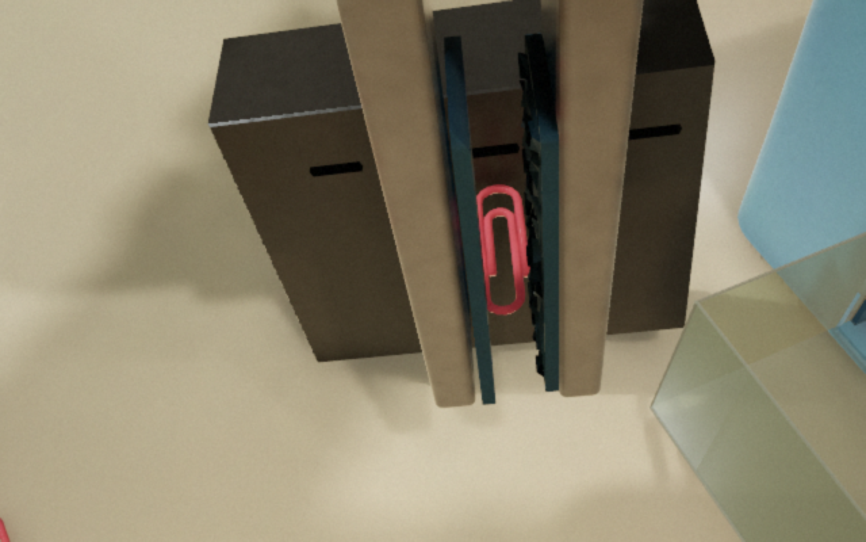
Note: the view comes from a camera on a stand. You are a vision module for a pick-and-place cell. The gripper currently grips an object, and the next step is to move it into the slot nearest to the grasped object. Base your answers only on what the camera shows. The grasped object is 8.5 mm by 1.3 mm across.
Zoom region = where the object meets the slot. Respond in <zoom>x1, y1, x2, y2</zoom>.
<zoom>400, 70, 660, 330</zoom>
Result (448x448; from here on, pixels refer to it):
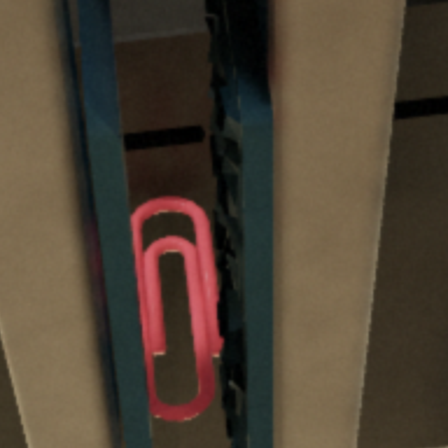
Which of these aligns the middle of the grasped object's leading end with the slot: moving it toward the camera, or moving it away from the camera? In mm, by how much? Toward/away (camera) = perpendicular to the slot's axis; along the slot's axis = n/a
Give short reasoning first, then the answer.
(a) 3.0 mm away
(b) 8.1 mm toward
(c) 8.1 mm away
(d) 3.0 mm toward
Leading end at (164, 198), slot at (157, 138)
Gap along the axis ≈ 0.7 mm
Pushed straight in, it lands at (164, 193)
Its miss has a component of 55.5 px away from the camera
Scale that way ≈ 6.81 px/mm
Offset = 55.5 / 6.81 = 8.1 mm
Answer: b
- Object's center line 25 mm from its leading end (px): (183, 381)
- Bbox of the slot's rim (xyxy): [109, 125, 205, 151]
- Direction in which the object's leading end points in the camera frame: [-0.03, -0.74, 0.67]
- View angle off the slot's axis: 45 deg
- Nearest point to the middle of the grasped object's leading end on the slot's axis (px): (157, 143)
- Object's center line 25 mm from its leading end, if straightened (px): (180, 393)
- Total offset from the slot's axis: 8.1 mm
